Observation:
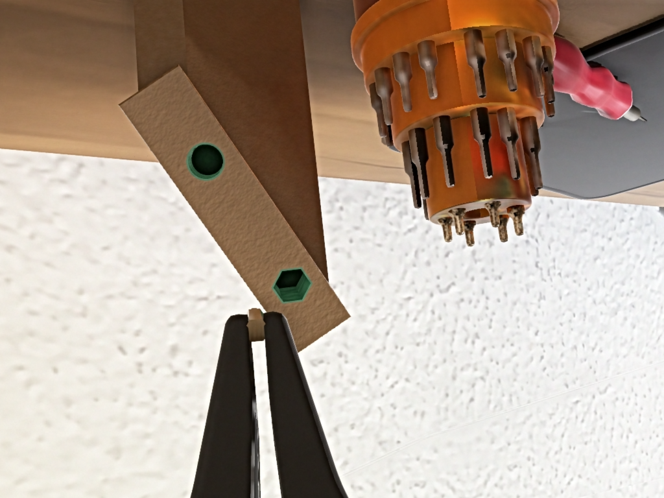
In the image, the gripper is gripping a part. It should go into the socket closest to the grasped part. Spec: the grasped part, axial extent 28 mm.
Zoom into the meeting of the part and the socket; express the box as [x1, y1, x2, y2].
[130, 190, 340, 400]
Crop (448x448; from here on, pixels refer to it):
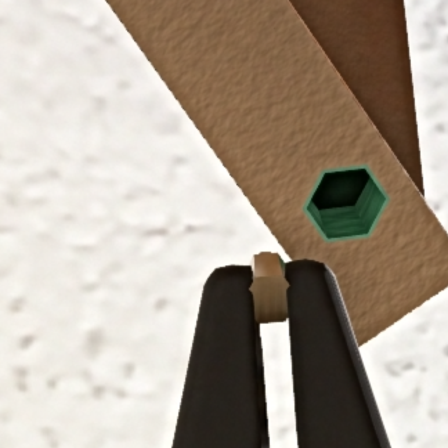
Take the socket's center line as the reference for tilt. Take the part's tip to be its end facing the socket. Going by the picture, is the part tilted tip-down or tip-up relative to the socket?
tip-down
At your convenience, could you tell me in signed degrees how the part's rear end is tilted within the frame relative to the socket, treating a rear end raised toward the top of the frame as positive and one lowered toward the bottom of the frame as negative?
+7°
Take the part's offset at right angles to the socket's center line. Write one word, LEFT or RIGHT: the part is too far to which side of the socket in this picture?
LEFT
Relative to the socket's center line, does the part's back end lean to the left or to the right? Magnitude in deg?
1° left
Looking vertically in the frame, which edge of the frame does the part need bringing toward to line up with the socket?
The top edge
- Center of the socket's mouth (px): [346, 203]
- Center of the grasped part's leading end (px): [265, 259]
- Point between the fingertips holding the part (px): [271, 286]
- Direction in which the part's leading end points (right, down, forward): [-0.12, -0.02, 0.99]
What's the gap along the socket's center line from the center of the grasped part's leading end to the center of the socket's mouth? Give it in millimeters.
Can't tell exactly from nearly end-on: probably 4 to 21 mm. A side view would help.
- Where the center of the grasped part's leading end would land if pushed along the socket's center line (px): [261, 232]
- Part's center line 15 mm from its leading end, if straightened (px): [271, 302]
